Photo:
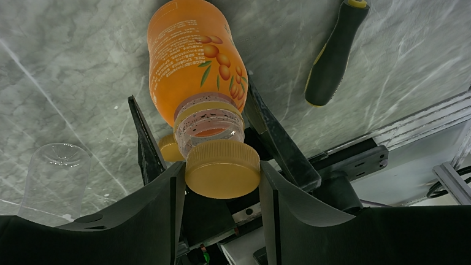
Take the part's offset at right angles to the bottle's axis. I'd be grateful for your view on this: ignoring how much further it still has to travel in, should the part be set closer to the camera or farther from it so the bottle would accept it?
closer
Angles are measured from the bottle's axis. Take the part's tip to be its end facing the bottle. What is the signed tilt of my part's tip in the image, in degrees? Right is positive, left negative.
12°
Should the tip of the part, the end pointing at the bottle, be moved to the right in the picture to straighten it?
No
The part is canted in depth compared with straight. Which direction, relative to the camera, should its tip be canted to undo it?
Toward the camera
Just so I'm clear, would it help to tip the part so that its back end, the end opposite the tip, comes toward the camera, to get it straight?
No
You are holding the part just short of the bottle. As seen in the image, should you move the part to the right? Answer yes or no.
No
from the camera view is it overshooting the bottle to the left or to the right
to the right
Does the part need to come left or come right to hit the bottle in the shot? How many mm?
Left, 3.6 mm
